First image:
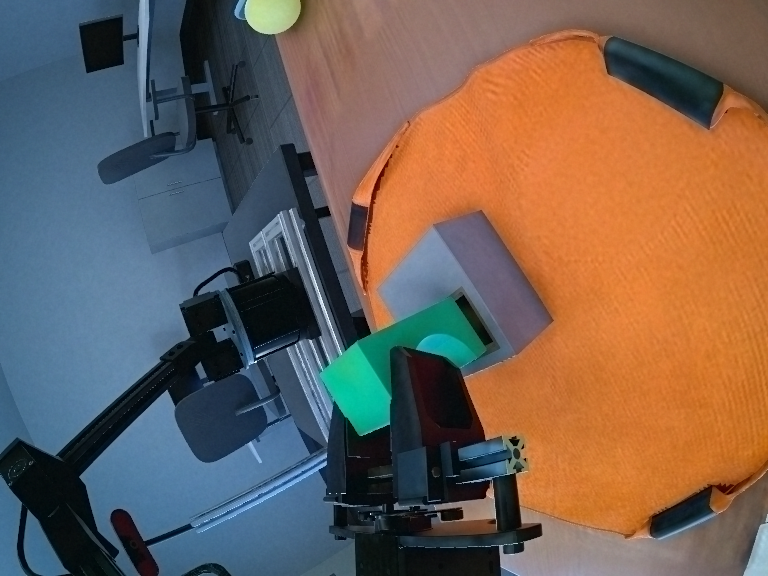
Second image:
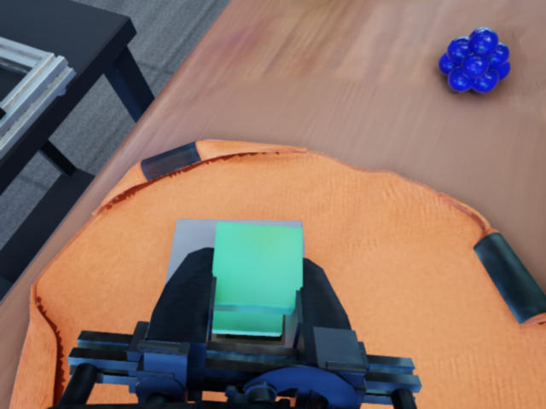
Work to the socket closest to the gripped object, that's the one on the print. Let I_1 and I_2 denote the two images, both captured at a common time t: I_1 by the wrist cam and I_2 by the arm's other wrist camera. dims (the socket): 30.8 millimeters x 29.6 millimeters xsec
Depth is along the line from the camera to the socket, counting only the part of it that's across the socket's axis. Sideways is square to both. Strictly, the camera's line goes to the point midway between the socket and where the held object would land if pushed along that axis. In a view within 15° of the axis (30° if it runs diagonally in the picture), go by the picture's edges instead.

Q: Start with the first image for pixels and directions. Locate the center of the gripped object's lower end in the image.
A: (447, 337)
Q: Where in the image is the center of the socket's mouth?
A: (459, 330)
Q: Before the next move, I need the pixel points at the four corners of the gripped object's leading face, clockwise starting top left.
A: (411, 327), (451, 295), (487, 349), (443, 375)
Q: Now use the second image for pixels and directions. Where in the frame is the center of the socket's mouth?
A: (251, 307)
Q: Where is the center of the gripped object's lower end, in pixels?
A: (248, 303)
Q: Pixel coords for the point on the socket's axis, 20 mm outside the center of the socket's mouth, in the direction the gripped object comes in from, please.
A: (244, 297)
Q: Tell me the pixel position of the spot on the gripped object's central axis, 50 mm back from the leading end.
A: (256, 272)
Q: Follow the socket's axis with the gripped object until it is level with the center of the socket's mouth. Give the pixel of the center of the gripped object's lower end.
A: (251, 307)
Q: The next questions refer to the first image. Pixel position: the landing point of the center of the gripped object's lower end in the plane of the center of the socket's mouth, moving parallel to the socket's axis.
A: (459, 330)
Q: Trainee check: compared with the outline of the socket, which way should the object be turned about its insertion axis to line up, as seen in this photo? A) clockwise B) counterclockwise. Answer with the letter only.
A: A
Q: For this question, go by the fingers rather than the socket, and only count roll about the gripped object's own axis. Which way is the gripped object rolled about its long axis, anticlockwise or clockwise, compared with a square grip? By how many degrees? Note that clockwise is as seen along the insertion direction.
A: Anticlockwise, 2°
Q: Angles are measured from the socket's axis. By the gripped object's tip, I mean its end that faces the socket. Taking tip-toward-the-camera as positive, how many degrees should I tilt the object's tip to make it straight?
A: 13 degrees
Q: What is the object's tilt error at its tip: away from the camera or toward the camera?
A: The tip is off by 13° away from the camera.
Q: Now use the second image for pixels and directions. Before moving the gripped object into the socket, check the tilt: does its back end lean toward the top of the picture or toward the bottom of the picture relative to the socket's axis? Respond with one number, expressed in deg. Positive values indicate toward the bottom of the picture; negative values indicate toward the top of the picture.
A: 1
